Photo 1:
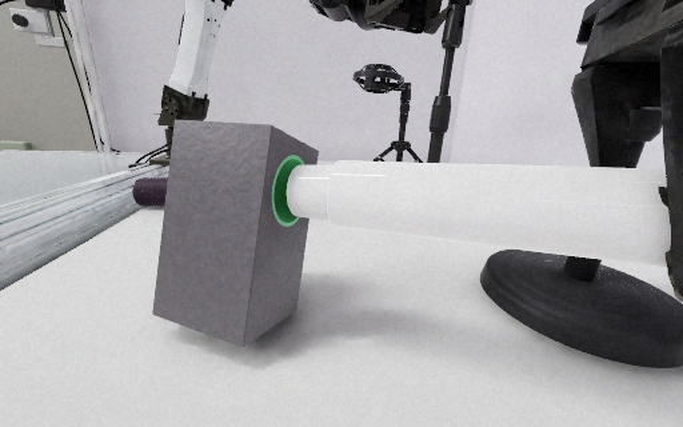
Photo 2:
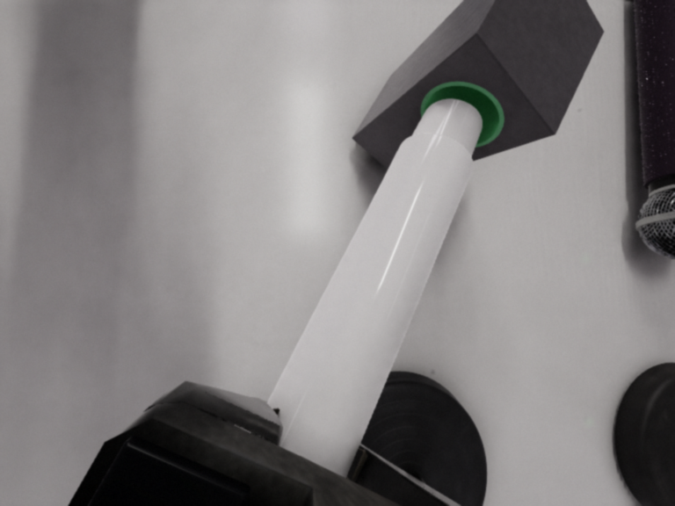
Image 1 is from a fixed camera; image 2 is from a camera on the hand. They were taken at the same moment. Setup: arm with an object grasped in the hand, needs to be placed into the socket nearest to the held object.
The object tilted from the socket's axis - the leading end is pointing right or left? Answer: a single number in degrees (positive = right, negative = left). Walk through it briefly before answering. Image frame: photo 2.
Leading end at (452, 122)
50 mm back along its center line: (406, 219)
If it were straight, that would be at (399, 217)
The difference has a component of 7.5 px right
At about 2.51 px/mm, that's 7.5 / 2.51 = 3.0 mm
Its tail end leans asin(3.0 / 50) = 3° that way, so its leading end points left
Final answer: -3
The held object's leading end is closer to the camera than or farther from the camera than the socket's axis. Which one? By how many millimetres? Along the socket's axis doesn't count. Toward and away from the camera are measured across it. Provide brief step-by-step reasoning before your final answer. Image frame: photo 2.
Photo 2: leading end at (452, 122), socket at (459, 118)
Photo 1: leading end at (297, 190), socket at (292, 191)
Let g be the gap along the axis, d the offset away from photo 2's camera, and s the offset to the right in photo 2
s ≈ -1.9 mm
In photo 2 it looks 2.1 mm out along the axis: 0.74 g + 0.67 d + 0.01 s = 2.1
In photo 1 it looks -0.6 mm across the axis (down is positive): 0.89 d - 0.46 s = -0.6
Solving: g = 4.4 mm, d = -1.7 mm
Final answer: closer, 1.7 mm
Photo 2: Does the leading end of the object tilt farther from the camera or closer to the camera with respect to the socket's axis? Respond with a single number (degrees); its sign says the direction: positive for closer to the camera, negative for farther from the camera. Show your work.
If it were straight, the object would be seen about 49° from end-on
It's seen about 47° from end-on
Its tail end leans 49 - 47 = 2° closer to the camera, so its leading end points farther from the camera
Final answer: -2
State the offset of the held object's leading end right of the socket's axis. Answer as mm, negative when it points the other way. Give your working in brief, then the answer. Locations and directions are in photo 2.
Leading end at (452, 122), socket at (459, 118)
Gap along the axis ≈ 4.4 mm
Pushed straight in, it lands at (456, 114)
Its miss has a component of 4.4 px left
Scale that way ≈ 2.31 px/mm
Offset = 4.4 / 2.31 = 1.9 mm
Final answer: -1.9
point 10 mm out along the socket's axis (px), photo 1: (310, 193)
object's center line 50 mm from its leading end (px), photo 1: (400, 198)
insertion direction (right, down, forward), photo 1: [-0.94, -0.15, 0.32]
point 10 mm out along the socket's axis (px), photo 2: (449, 136)
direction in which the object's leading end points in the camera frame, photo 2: [0.45, -0.87, 0.20]
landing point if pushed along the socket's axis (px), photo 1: (289, 189)
